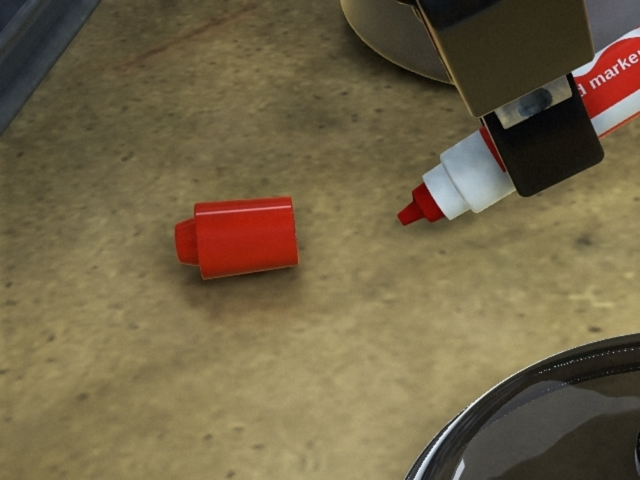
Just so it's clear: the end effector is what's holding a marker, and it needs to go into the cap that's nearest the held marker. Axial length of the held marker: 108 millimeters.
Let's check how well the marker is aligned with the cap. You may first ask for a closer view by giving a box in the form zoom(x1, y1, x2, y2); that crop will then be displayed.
zoom(240, 60, 540, 360)
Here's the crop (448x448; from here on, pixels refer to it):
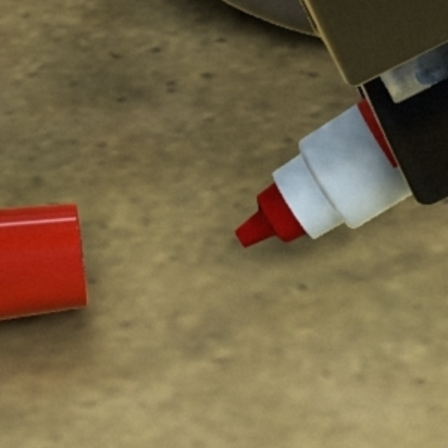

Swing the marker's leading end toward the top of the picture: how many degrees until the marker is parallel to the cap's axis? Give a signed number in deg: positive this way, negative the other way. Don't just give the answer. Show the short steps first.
Leading end at (240, 239)
20 mm back along its center line: (347, 172)
If it were straight, that would be at (365, 225)
The difference has a component of 54.8 px toward the top of the picture
At about 6.36 px/mm, that's 54.8 / 6.36 = 8.6 mm
Its back end leans asin(8.6 / 20) = 25° that way, so its leading end points toward the bottom of the picture
Final answer: 25

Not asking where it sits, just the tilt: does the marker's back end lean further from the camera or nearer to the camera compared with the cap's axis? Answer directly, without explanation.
nearer
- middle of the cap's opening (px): (82, 254)
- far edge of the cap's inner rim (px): (82, 254)
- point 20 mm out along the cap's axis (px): (209, 240)
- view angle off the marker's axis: 82 deg
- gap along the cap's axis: 25.0 mm
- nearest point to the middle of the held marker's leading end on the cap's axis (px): (240, 237)
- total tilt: 28 deg
